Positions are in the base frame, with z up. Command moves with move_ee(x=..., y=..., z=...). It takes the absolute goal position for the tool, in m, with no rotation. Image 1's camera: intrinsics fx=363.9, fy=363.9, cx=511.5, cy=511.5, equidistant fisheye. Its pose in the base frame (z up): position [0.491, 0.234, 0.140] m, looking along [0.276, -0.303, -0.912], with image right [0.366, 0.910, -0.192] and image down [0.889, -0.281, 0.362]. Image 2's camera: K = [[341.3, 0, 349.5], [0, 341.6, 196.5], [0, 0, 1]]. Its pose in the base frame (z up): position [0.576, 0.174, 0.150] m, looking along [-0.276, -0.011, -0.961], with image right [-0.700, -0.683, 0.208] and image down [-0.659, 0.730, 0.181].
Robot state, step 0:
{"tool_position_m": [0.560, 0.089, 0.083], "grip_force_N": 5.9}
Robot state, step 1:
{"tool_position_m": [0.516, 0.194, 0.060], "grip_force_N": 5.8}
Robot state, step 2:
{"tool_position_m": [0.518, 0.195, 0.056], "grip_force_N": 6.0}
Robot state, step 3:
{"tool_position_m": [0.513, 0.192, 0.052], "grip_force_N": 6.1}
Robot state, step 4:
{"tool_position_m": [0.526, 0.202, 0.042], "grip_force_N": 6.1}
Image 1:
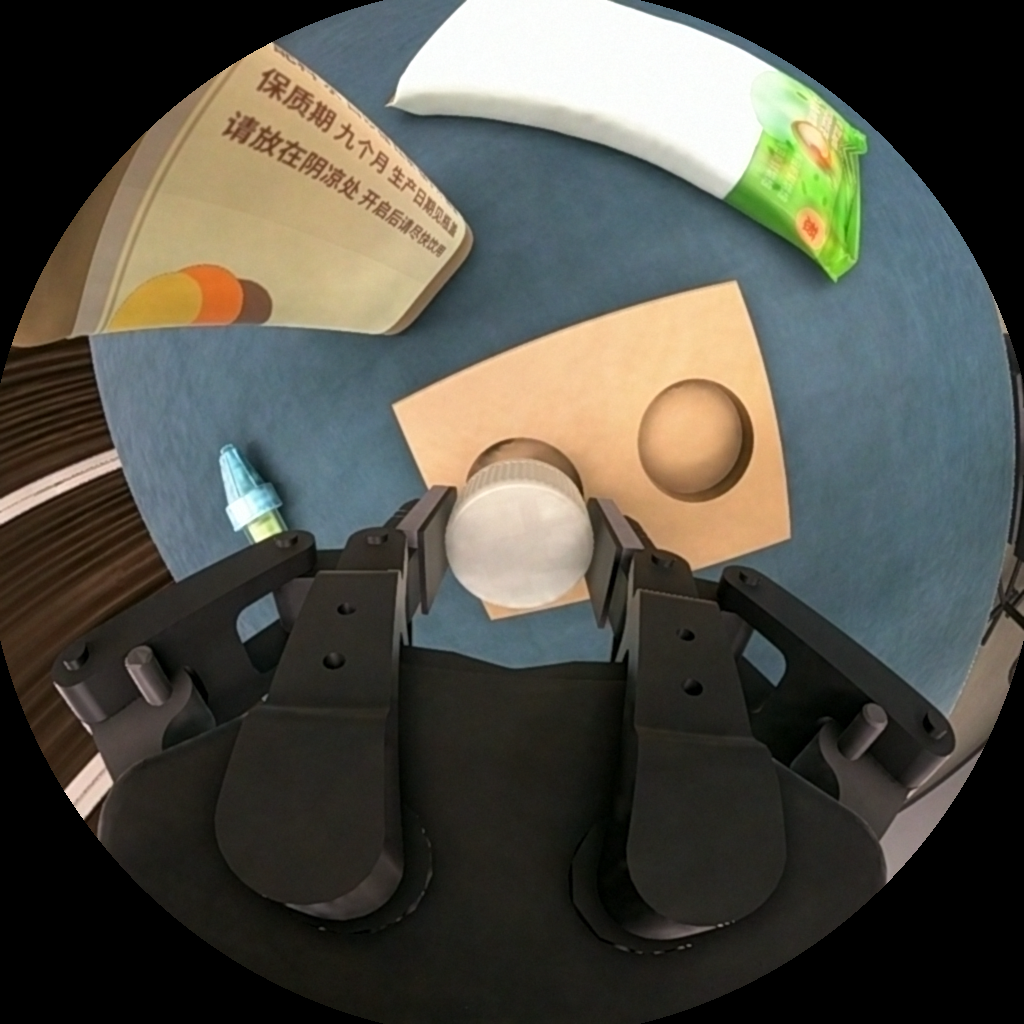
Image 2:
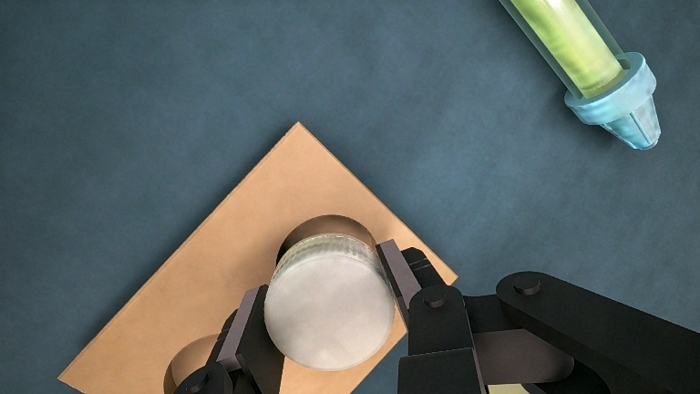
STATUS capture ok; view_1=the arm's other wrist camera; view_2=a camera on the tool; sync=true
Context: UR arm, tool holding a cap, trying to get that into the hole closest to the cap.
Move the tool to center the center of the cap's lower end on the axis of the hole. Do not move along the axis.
move_ee(x=0.524, y=0.200, z=0.042)
